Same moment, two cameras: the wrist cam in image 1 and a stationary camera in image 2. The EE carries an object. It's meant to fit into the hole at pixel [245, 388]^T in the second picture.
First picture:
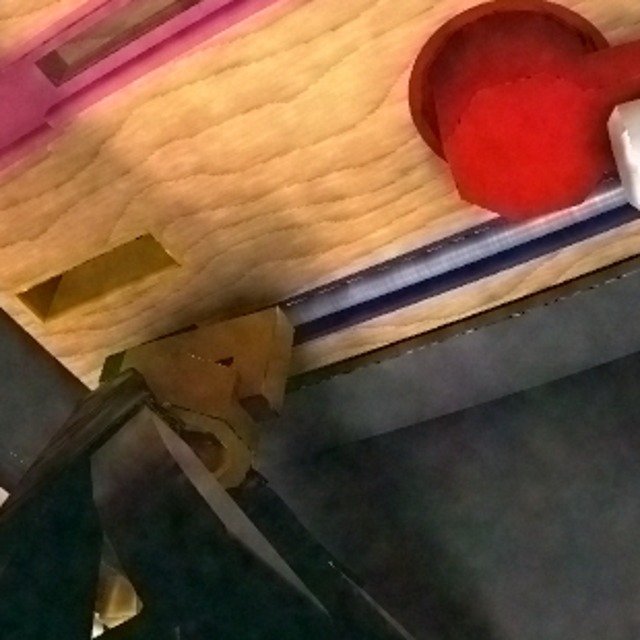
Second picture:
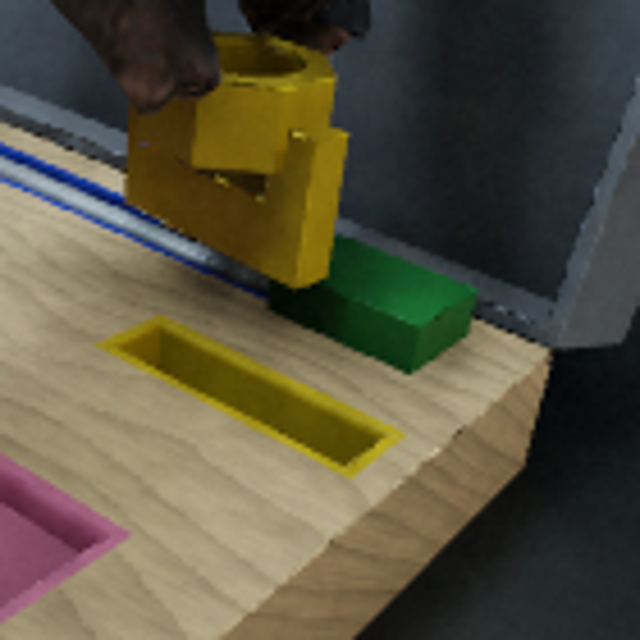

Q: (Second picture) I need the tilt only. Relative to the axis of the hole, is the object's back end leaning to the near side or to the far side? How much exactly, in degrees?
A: near side, 1 degree

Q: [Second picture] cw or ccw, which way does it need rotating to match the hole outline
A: ccw

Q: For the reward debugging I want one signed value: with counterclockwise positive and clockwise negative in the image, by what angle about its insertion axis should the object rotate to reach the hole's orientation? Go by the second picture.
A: 5°

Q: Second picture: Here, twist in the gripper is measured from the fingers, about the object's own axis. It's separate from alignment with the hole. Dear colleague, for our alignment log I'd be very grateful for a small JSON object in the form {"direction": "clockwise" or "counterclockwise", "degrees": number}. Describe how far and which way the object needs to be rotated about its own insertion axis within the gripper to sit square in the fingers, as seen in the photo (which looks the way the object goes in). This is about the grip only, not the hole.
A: {"direction": "counterclockwise", "degrees": 6}

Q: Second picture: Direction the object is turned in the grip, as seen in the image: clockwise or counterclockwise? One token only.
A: clockwise

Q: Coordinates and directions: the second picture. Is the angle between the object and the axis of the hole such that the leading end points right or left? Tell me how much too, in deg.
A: 0 degrees

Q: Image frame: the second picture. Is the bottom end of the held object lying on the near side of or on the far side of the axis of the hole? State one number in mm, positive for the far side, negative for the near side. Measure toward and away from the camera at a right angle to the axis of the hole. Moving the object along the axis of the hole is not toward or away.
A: 25.4

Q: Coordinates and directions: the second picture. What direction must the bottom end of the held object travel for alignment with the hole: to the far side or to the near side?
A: near side

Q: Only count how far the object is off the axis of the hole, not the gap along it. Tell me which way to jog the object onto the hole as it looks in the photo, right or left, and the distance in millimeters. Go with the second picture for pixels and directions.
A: Right, 5.9 millimeters
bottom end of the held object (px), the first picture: (207, 339)
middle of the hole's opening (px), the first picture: (93, 281)
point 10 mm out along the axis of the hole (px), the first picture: (80, 315)
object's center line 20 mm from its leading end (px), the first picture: (187, 417)
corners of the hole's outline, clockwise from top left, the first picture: (16, 295), (149, 233), (179, 265), (44, 322)
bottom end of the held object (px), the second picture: (221, 238)
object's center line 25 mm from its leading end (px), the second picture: (237, 76)
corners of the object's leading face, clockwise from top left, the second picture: (122, 202), (156, 193), (328, 278), (296, 291)
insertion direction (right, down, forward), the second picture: [-0.15, 0.89, 0.43]
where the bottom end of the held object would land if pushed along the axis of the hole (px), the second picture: (214, 297)
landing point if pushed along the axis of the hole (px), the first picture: (215, 303)
